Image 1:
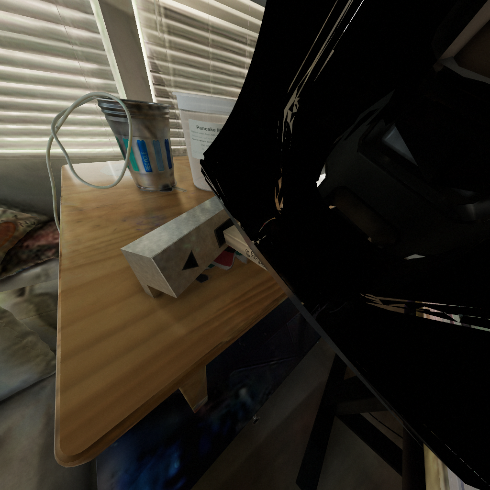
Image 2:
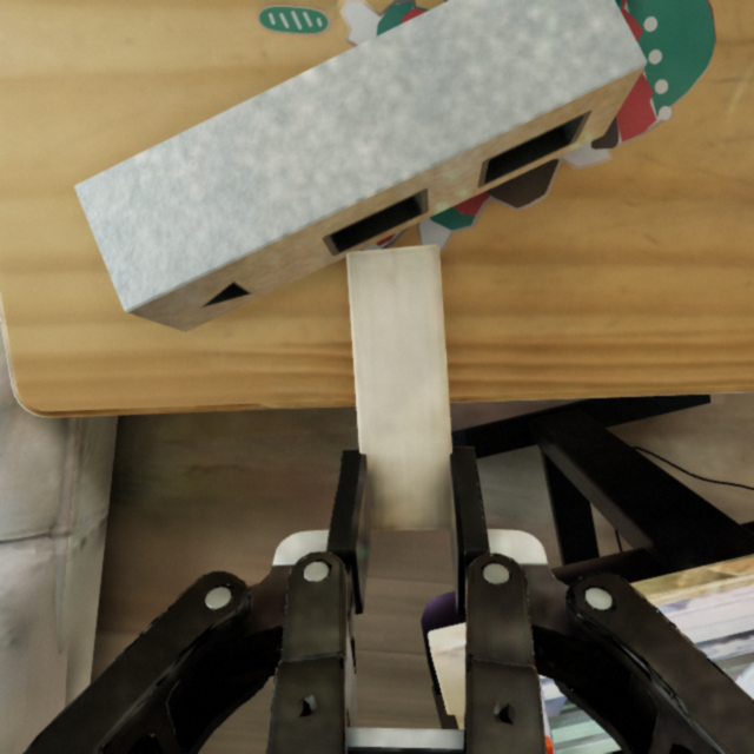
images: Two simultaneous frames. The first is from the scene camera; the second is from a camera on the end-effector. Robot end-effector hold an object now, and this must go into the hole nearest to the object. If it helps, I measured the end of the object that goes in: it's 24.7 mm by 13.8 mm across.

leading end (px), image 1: [235, 231]
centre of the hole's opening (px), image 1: [226, 230]
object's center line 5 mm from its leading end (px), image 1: [238, 233]
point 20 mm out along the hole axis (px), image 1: [245, 233]
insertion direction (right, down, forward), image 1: [-0.86, -0.13, 0.49]
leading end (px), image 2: [394, 252]
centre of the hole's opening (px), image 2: [377, 224]
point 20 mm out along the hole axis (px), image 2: [407, 288]
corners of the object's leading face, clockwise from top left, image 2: [345, 251], [438, 243], [439, 253], [353, 260]
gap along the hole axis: 9 mm
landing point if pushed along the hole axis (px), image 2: [380, 222]
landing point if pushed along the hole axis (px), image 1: [226, 230]
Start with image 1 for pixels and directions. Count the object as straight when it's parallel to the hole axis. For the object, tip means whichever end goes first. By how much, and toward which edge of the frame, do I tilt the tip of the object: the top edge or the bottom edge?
15° toward the bottom edge
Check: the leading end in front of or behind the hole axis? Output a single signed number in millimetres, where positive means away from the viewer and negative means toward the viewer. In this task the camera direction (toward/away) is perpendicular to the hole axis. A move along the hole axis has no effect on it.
1
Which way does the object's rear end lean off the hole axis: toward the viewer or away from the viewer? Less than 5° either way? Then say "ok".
toward
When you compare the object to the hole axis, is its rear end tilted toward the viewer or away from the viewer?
toward
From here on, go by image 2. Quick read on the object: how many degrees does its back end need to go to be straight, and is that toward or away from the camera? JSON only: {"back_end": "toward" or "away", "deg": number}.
{"back_end": "toward", "deg": 4}
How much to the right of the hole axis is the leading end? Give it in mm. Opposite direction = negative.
1
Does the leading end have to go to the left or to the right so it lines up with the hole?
left
